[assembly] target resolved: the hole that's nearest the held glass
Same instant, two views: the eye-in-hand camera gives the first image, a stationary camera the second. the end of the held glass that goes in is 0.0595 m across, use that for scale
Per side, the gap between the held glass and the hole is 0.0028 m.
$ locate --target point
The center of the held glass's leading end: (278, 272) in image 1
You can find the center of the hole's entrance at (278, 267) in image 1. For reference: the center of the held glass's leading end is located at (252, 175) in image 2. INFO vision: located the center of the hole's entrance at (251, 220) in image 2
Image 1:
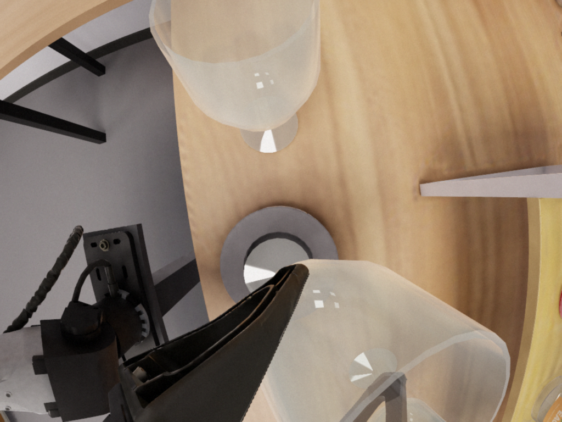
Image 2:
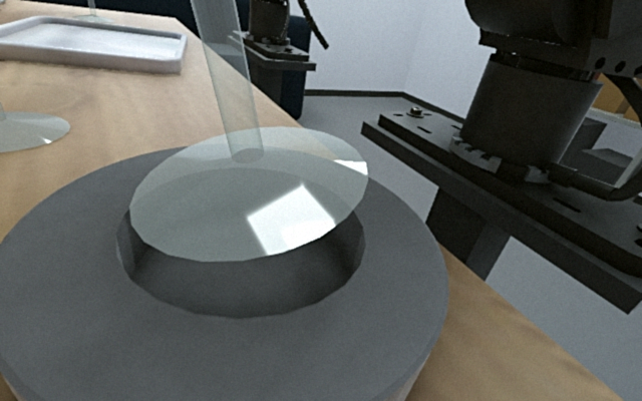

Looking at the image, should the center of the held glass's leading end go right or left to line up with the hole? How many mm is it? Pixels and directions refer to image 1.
0 mm

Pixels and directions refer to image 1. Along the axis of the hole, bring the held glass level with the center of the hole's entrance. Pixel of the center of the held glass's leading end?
(278, 268)

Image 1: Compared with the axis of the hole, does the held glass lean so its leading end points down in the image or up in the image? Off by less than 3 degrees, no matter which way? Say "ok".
ok

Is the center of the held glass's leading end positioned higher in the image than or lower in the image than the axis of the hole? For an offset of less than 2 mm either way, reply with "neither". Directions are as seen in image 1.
neither

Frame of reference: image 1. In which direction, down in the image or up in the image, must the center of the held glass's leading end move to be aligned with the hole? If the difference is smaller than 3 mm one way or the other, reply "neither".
neither

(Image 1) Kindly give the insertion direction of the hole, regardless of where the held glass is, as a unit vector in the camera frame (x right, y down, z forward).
[0.03, -0.05, 1.00]

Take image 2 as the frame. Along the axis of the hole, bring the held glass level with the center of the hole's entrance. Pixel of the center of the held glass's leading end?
(250, 219)

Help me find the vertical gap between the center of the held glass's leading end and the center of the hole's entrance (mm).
14

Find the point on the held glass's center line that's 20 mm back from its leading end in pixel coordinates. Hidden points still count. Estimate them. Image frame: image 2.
(235, 100)

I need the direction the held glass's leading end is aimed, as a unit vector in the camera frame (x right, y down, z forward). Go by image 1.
[-0.20, -0.03, 0.98]

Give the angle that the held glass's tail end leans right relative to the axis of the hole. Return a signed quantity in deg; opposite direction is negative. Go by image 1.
13

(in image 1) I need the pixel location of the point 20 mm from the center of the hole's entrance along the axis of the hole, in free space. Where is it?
(278, 273)
